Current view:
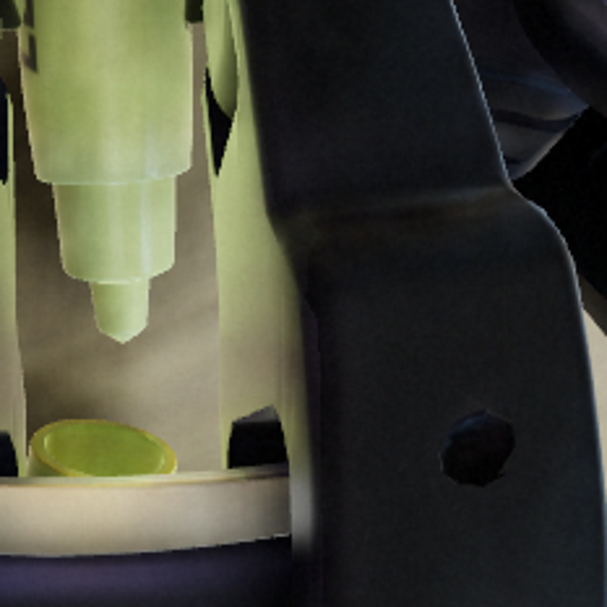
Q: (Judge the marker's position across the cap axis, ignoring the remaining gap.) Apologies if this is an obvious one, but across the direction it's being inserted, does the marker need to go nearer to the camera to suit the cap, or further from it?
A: nearer
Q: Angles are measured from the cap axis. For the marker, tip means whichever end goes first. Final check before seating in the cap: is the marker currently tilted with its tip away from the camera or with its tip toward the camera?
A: It is tilted with its tip 4° away from the camera.
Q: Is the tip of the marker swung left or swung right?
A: It's swung right.
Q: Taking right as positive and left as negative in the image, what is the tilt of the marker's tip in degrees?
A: 12°
